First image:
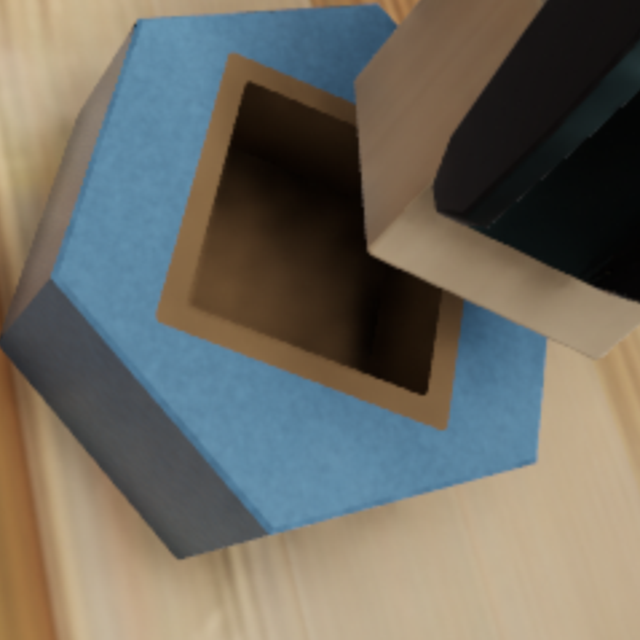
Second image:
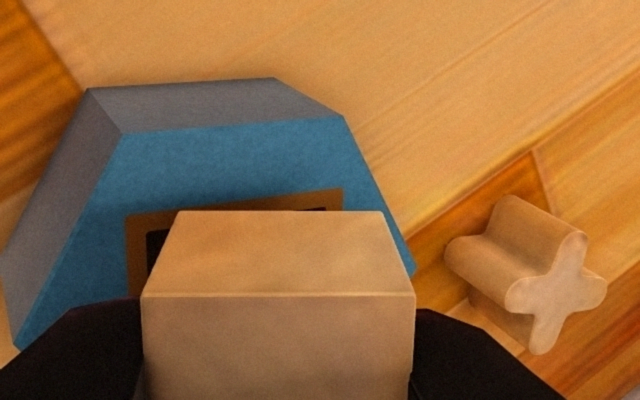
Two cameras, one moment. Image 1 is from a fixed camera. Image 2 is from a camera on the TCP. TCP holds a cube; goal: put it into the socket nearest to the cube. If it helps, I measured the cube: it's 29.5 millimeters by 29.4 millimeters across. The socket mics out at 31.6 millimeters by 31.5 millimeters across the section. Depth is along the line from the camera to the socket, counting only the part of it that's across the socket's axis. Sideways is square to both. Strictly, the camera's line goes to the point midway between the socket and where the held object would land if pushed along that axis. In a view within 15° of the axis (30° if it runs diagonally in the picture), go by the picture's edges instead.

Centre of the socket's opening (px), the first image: [333, 232]
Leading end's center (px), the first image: [466, 213]
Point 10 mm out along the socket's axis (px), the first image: [370, 204]
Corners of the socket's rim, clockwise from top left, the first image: [246, 79], [459, 169], [427, 397], [186, 304]
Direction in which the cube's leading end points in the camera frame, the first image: [-0.48, 0.70, 0.53]
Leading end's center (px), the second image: [280, 303]
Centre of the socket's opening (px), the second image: [240, 302]
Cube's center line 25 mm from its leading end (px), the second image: [279, 393]
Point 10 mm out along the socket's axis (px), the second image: [261, 331]
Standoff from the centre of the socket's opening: 16.8 mm
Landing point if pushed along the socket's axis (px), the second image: [241, 256]
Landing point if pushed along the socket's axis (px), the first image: [394, 258]
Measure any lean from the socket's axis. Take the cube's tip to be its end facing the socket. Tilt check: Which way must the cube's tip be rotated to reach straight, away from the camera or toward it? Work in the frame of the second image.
The tip must be rotated 18° toward the camera.
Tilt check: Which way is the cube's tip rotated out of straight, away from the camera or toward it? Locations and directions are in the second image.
The tip is rotated 18° away from the camera.
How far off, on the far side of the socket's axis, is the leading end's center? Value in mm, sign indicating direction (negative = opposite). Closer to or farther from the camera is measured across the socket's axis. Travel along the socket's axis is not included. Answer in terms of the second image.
-7.2
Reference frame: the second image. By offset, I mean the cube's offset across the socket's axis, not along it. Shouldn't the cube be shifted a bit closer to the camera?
No
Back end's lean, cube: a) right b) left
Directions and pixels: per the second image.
b
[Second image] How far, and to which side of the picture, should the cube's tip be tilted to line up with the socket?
17° to the left
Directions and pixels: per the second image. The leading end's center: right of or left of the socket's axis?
Right
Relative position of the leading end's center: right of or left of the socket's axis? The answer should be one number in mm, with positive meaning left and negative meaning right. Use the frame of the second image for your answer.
-5.0
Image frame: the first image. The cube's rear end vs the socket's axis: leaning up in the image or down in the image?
Up
